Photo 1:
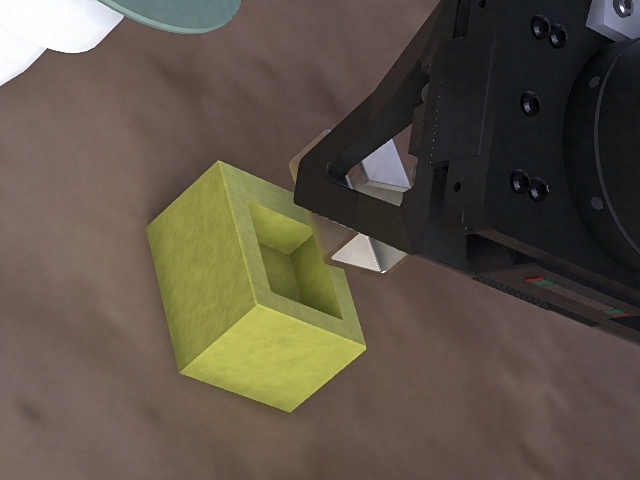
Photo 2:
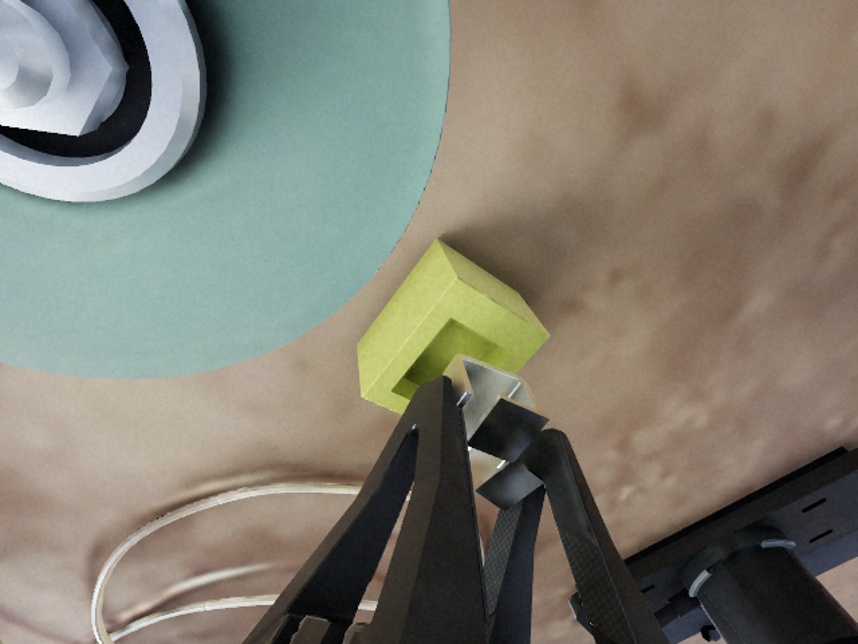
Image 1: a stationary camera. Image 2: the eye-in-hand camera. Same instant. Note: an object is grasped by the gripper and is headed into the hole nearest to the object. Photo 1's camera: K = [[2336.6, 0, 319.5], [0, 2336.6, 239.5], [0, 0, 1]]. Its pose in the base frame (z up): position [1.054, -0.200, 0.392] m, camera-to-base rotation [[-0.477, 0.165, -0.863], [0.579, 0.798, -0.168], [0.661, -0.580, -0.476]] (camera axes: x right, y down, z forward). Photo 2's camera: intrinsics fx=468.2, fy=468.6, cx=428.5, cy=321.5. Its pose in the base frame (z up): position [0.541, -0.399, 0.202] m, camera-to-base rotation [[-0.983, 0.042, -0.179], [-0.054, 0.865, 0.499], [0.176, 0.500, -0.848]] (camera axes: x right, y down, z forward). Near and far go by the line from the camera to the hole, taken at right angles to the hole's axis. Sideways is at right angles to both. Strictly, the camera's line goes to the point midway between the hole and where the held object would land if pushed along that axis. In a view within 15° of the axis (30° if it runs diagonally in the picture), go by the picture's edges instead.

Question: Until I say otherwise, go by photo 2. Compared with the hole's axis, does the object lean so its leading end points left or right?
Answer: Right
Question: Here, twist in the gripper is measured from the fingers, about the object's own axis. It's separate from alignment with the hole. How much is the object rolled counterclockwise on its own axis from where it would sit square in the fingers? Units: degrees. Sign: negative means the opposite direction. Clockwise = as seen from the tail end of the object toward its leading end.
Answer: 6.9
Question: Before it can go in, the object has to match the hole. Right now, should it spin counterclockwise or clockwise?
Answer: clockwise
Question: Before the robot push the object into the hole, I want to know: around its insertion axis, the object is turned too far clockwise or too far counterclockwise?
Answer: Too far counterclockwise
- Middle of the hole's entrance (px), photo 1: x=294, y=259
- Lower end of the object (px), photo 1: x=333, y=223
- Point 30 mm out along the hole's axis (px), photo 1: x=368, y=195
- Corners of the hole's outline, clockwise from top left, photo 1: x=246, y=199, x=317, y=229, x=343, y=320, x=270, y=291
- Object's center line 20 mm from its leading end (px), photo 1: x=382, y=181
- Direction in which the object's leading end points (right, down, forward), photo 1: [-0.66, 0.56, 0.51]
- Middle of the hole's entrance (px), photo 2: x=451, y=372
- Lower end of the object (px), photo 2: x=462, y=403
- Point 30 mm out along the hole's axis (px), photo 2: x=474, y=435
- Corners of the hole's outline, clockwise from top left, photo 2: x=450, y=317, x=512, y=353, x=452, y=420, x=390, y=391
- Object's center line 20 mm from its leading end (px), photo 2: x=477, y=453
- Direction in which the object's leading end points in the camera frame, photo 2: [-0.14, -0.52, 0.84]
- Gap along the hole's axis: 16.5 mm
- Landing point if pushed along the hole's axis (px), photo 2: x=450, y=371
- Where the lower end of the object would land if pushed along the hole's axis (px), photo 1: x=293, y=258
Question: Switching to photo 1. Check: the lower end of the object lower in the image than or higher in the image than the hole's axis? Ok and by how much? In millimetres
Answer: Higher, 0.5 mm
